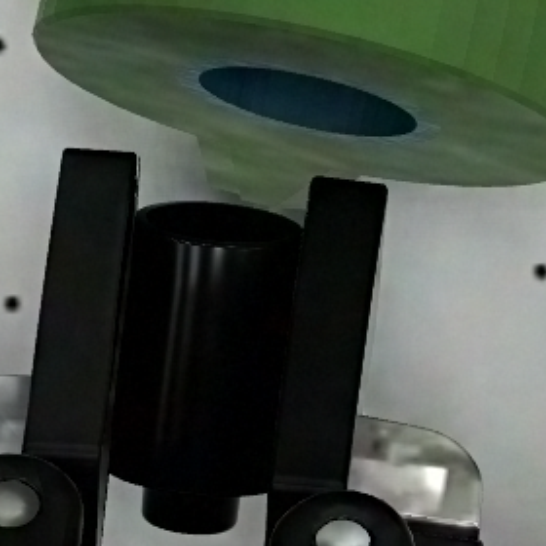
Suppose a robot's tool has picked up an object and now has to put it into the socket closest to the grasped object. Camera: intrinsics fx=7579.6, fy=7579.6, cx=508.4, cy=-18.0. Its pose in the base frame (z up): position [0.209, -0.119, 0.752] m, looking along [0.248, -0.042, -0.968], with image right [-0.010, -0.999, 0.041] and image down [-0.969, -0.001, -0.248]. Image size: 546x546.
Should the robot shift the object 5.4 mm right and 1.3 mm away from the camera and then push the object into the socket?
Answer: No. Tilt the object's rear end 7 degrees left and 26 degrees toward the camera, pivoting on its leading end. Then make that move, and push it straight in.

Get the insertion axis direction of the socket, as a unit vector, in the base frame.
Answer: [0.98, -0.22, 0.00]

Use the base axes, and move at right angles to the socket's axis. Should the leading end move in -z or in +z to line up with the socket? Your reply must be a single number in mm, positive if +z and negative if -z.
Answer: -1.5

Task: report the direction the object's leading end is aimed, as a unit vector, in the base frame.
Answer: [0.89, -0.10, 0.45]

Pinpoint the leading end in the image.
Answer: [219, 222]

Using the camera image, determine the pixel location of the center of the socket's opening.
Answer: [307, 102]

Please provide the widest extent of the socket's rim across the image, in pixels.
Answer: 224

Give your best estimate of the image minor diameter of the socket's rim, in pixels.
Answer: 52

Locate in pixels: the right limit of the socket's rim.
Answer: [416, 126]

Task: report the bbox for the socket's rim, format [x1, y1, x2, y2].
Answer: [198, 66, 416, 136]

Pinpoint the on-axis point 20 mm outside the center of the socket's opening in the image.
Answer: [260, 314]

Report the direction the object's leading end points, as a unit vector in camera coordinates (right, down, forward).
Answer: [0.11, -0.97, -0.21]

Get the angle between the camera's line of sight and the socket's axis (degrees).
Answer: 77

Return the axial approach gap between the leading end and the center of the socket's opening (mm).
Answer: 13.0

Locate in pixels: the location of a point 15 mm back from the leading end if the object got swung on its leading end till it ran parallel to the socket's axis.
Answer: [183, 383]

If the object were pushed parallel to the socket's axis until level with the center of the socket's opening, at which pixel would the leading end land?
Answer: [250, 85]
